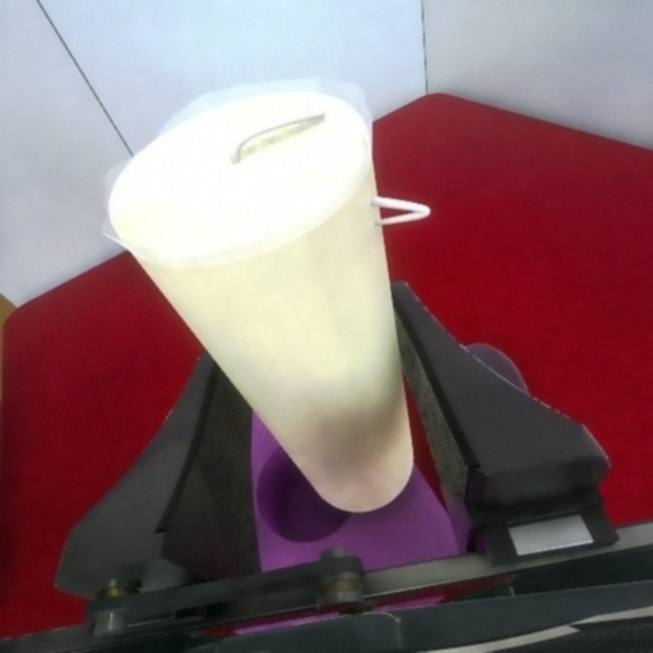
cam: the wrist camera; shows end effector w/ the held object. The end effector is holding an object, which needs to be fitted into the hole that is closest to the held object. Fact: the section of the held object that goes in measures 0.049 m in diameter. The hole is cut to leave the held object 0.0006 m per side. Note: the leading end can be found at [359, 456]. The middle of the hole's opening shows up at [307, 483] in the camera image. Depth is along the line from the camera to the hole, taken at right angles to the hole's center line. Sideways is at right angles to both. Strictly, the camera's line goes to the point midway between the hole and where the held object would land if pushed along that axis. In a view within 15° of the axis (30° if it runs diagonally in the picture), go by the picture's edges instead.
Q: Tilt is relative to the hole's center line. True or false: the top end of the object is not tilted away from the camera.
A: True

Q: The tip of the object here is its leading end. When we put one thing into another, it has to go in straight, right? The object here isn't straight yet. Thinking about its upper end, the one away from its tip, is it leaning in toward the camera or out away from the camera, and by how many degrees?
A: In toward the camera, 3 degrees.

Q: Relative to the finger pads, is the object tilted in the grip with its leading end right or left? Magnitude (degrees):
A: Right, 1°
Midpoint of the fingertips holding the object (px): [312, 322]
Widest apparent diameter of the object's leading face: 106 px
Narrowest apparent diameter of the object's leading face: 102 px
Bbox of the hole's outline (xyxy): [256, 433, 360, 542]
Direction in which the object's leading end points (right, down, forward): [0.21, 0.61, 0.77]
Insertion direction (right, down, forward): [0.23, 0.65, 0.73]
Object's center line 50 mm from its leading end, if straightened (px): [336, 401]
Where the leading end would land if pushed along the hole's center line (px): [361, 460]
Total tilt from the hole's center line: 3°
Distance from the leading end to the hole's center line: 27.1 mm
